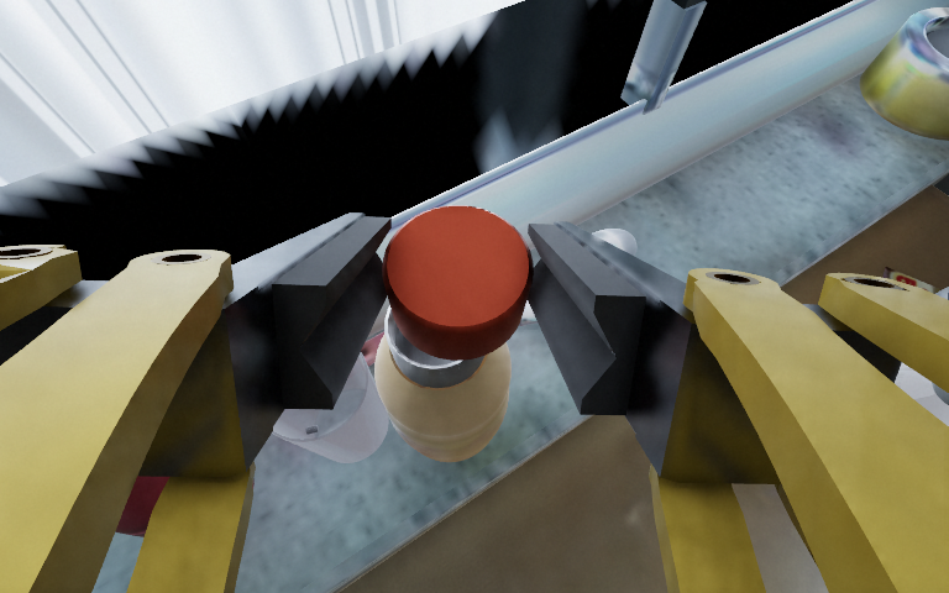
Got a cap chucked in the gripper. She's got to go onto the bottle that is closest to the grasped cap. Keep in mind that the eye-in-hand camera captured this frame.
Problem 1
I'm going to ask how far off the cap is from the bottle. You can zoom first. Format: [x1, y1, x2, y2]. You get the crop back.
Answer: [310, 170, 610, 470]
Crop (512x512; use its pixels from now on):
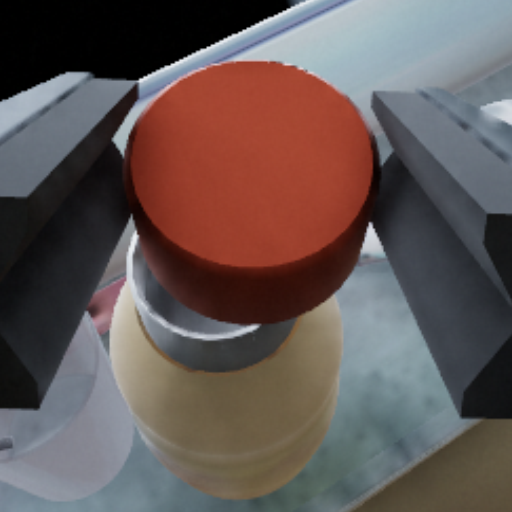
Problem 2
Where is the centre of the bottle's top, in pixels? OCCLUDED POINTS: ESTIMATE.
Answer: [215, 259]
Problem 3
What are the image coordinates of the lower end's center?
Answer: [252, 217]
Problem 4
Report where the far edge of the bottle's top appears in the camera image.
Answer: [209, 182]
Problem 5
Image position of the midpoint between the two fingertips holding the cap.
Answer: [254, 143]
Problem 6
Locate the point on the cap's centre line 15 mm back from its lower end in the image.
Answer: [252, 173]
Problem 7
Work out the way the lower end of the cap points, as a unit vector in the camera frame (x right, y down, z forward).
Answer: [-0.03, 0.46, 0.88]
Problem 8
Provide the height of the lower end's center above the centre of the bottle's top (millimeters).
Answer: 22
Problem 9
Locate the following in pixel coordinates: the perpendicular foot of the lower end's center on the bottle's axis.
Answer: [207, 205]
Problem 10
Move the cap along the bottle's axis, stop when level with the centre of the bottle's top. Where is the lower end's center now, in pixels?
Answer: [254, 269]
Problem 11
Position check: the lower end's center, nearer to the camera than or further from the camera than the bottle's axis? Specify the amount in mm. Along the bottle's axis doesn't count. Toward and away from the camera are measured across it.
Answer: 3 mm nearer
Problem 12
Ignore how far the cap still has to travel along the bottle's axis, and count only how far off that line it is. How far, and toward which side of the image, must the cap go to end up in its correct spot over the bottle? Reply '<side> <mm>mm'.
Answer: left 8mm
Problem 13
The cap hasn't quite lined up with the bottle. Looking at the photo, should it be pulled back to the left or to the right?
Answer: It should be pulled back to the left.
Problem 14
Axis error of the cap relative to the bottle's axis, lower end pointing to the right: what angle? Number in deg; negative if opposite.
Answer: -1
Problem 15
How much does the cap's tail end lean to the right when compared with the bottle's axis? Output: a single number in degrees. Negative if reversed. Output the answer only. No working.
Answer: +1
